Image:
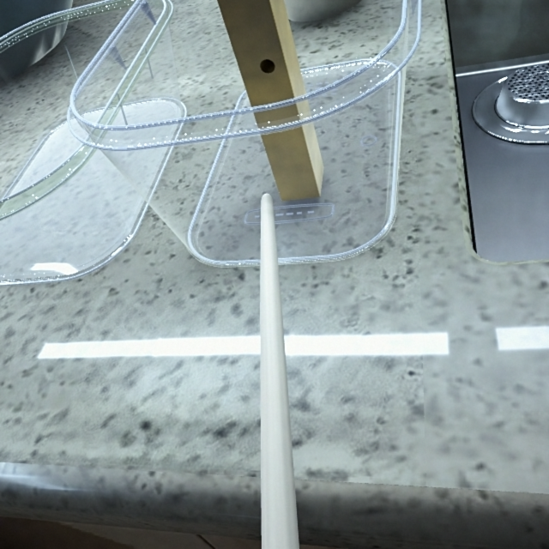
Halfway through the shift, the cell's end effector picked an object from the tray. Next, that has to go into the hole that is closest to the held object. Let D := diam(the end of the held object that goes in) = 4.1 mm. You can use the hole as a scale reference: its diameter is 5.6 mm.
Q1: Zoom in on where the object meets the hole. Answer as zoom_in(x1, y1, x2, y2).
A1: zoom_in(140, 0, 440, 300)
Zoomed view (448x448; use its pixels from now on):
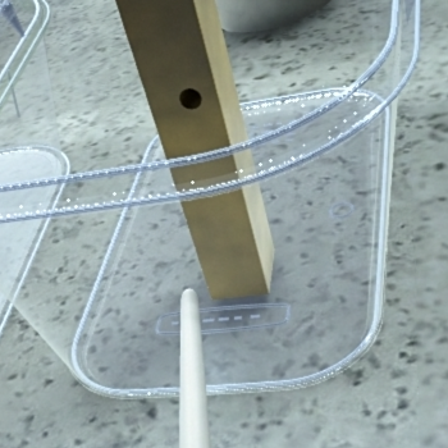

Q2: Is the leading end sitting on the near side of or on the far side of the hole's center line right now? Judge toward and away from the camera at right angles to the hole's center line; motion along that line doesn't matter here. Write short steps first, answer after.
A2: Leading end at (189, 292), hole at (190, 99)
Gap along the axis ≈ 61.9 mm
Pushed straight in, it lands at (223, 134)
Its miss has a component of 25.4 px to the far side
Scale that way ≈ 3.58 px/mm
Offset = 25.4 / 3.58 = 7.1 mm
Answer: Far side

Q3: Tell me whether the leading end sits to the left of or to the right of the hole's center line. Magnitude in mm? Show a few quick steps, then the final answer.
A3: Leading end at (189, 292), hole at (190, 99)
Gap along the axis ≈ 61.9 mm
Pushed straight in, it lands at (223, 134)
Its miss has a component of 40.2 px right
Scale that way ≈ 3.95 px/mm
Offset = 40.2 / 3.95 = 10.2 mm
Answer: Right, 10.2 mm

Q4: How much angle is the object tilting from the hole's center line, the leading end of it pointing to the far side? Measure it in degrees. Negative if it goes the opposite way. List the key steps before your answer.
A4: If it were straight, the object would be seen about 42° from end-on
It's seen about 32° from end-on
Its tail end leans 42 - 32 = 10° to the near side, so its leading end points to the far side
Answer: 10

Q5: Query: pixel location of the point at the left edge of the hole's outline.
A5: (179, 96)

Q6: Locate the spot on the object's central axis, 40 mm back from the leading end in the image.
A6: (194, 417)

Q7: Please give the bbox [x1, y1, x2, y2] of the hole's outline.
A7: [179, 88, 201, 109]
